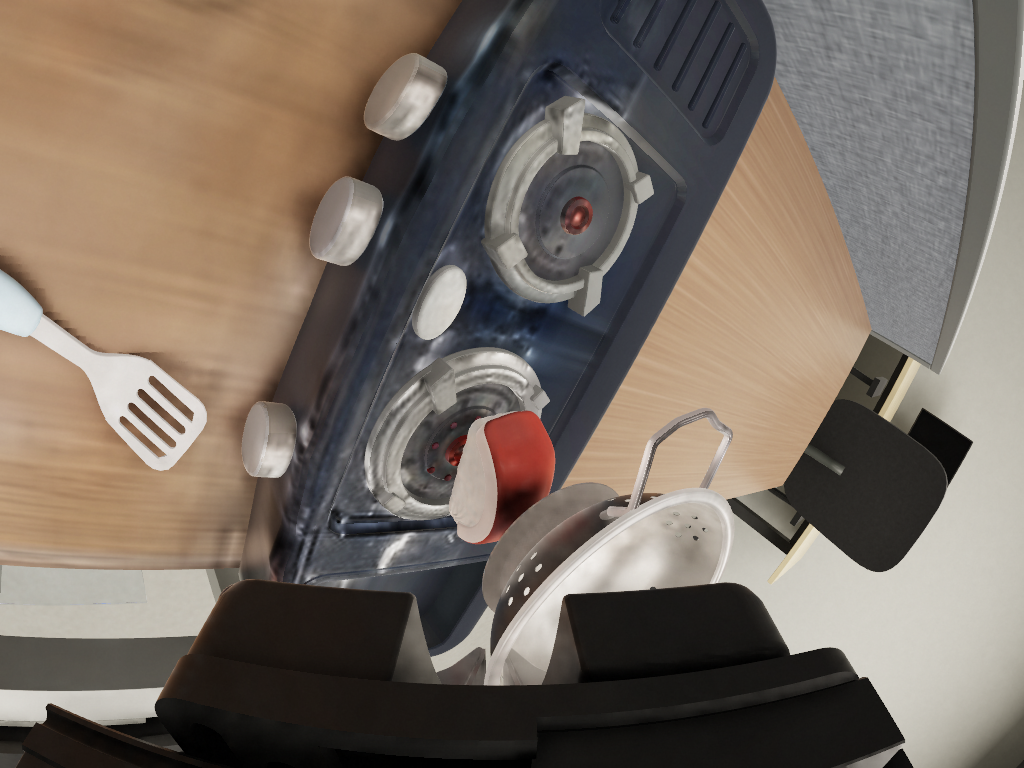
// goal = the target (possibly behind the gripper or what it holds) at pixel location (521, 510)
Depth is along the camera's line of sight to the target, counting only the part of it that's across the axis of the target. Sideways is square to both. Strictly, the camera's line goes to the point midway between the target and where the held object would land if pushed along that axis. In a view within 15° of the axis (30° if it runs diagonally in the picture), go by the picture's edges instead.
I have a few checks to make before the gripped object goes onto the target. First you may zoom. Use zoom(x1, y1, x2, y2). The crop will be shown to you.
zoom(440, 440, 690, 690)
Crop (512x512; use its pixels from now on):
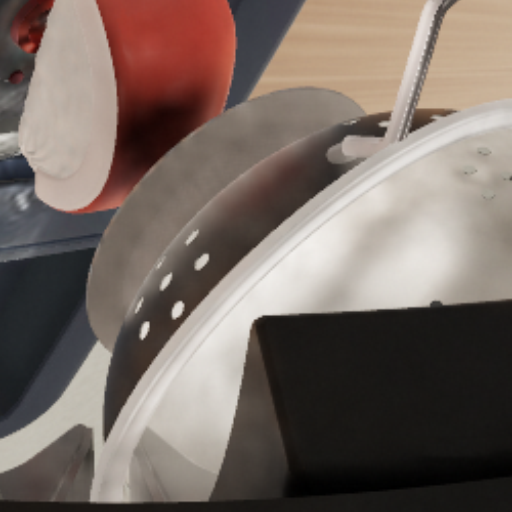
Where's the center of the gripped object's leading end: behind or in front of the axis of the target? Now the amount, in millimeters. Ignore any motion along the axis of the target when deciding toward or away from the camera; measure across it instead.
3.6 mm behind
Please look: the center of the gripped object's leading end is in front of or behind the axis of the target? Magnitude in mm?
3.6 mm behind
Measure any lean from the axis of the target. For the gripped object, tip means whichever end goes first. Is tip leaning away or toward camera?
away
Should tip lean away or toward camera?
toward
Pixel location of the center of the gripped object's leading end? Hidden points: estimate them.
x=239, y=234
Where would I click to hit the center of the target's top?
x=167, y=144
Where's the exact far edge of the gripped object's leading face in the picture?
x=301, y=295
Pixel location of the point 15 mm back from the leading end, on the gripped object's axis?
x=291, y=287
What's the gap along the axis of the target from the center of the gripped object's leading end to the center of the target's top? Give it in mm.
20.8 mm
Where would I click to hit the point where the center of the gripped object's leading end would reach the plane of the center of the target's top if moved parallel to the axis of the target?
x=166, y=158
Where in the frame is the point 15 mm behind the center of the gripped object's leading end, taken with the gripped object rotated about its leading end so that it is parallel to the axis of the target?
x=297, y=292
